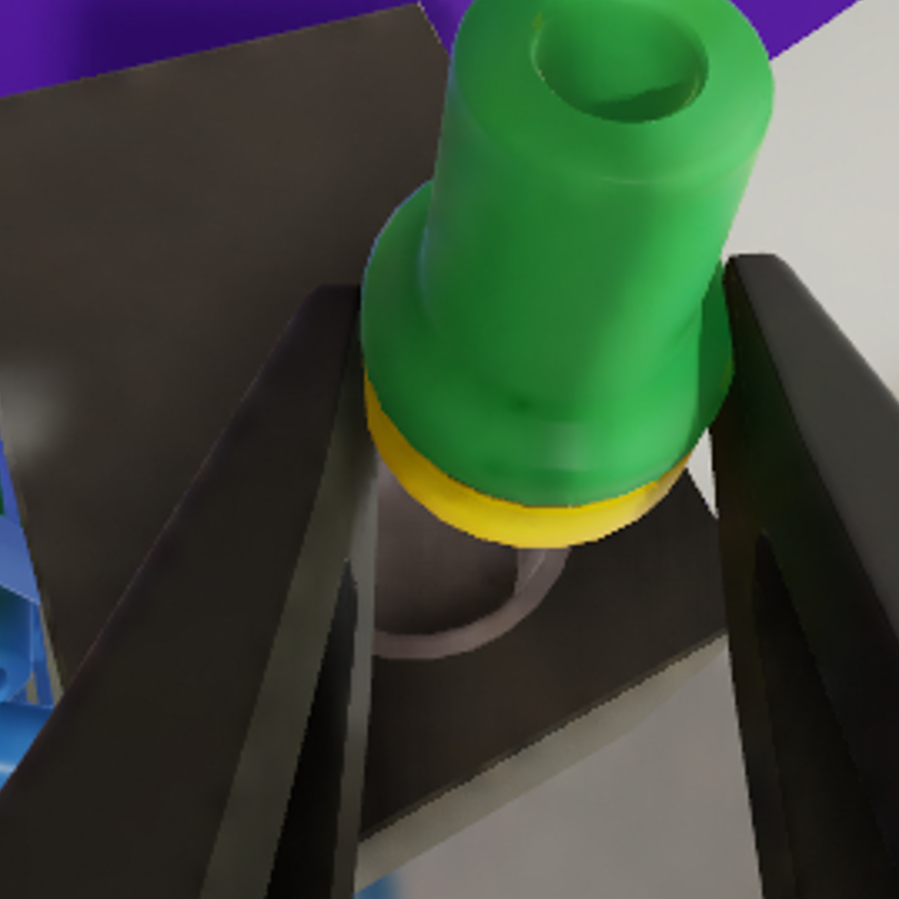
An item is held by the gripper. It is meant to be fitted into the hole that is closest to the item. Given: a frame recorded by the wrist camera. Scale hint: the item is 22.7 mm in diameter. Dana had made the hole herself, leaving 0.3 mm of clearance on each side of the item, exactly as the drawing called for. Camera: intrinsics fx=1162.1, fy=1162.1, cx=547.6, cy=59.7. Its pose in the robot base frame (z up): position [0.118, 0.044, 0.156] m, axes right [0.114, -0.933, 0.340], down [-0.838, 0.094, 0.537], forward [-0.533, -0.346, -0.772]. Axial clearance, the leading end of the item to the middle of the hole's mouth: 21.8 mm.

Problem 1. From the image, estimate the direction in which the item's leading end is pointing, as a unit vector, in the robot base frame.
[-0.97, -0.06, -0.24]
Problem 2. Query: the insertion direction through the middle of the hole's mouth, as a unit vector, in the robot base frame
[-0.96, 0.00, -0.29]
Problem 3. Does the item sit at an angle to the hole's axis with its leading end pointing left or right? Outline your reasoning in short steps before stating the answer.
Leading end at (532, 377)
30 mm back along its center line: (613, 70)
If it were straight, that would be at (658, 89)
The difference has a component of 49.2 px left
At about 21.3 px/mm, that's 49.2 / 21.3 = 2.3 mm
Its rear end leans asin(2.3 / 30) = 4° that way, so its leading end points right
=> Right
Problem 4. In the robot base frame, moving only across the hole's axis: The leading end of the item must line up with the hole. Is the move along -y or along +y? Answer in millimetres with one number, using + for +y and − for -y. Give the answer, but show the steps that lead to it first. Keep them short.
Move right ≈ -5.2 mm, along [-0.16, -0.82, 0.55]
Move farther from the camera ≈ -0.1 mm, along [0.23, -0.57, -0.79]
y: -5.2 × -0.82 + -0.1 × -0.57 = 4.3 mm
=> 4.3
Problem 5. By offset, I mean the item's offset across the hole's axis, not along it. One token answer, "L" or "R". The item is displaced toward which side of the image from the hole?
R
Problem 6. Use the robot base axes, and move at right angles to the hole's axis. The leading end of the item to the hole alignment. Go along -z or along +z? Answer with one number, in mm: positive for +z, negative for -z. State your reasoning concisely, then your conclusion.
Move right ≈ -5.2 mm, along [-0.16, -0.82, 0.55]
Move farther from the camera ≈ -0.1 mm, along [0.23, -0.57, -0.79]
z: -5.2 × 0.55 + -0.1 × -0.79 = -2.8 mm
=> -2.8
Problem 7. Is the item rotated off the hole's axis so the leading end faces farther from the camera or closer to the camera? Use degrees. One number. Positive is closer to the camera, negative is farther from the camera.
0
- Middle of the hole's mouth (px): (417, 477)
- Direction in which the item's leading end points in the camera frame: [-0.14, 0.68, 0.72]
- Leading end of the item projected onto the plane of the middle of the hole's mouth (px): (479, 500)
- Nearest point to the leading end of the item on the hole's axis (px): (458, 349)
